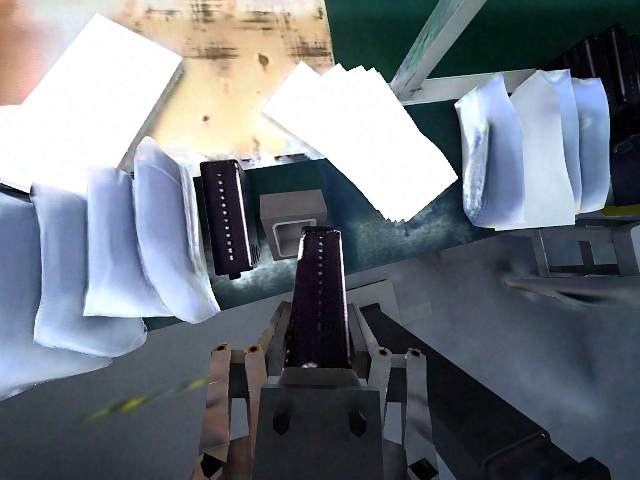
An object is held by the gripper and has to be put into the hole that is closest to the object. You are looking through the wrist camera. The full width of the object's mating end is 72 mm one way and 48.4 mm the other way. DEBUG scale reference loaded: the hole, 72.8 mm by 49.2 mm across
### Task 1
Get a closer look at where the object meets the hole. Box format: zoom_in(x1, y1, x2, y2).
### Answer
zoom_in(180, 180, 440, 440)
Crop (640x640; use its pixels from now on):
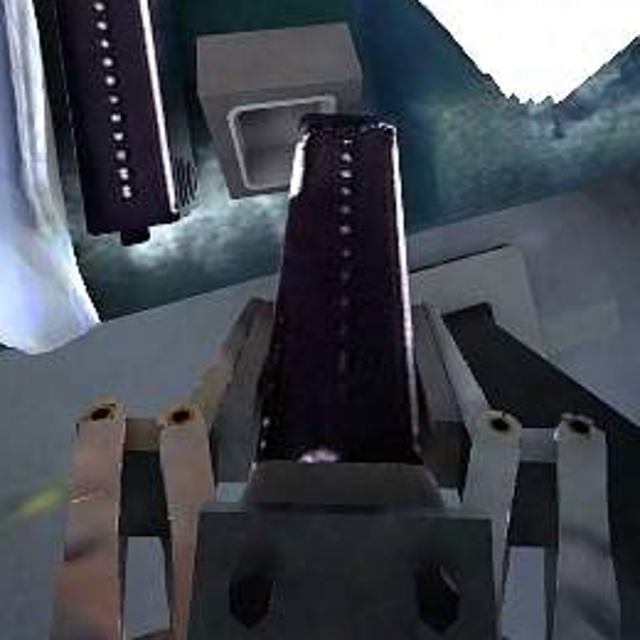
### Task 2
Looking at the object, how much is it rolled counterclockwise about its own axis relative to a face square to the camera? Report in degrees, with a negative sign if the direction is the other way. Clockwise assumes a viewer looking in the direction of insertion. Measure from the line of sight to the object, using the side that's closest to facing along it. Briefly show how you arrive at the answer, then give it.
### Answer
Across its leading end, its midline runs from (302, 159) to (387, 162)
Square to the camera, that would run from (302, 159) to (387, 161)
So it's rolled about 0°
Answer: 0
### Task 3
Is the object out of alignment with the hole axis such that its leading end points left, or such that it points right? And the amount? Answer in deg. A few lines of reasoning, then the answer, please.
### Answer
Leading end at (345, 160)
50 mm back along its center line: (343, 236)
If it were straight, that would be at (365, 243)
The difference has a component of 21.0 px left
At about 2.05 px/mm, that's 21.0 / 2.05 = 10.2 mm
Its tail end leans asin(10.2 / 50) = 12° that way, so its leading end points right
Answer: 12° right
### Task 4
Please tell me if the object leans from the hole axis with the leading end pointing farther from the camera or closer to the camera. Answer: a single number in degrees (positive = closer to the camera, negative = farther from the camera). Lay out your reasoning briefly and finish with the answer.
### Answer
If it were straight, the object would be seen about 58° from end-on
It's seen about 47° from end-on
Its tail end leans 58 - 47 = 11° closer to the camera, so its leading end points farther from the camera
Answer: -11
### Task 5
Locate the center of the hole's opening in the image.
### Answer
(286, 148)
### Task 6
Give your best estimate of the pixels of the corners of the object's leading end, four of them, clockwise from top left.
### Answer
(300, 110), (393, 114), (382, 201), (305, 199)
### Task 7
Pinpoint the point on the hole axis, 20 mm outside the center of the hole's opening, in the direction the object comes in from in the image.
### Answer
(291, 178)
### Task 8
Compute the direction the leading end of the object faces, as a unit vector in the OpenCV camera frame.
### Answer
[0.02, -0.71, 0.71]
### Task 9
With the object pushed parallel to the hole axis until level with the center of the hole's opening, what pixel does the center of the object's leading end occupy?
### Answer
(340, 142)
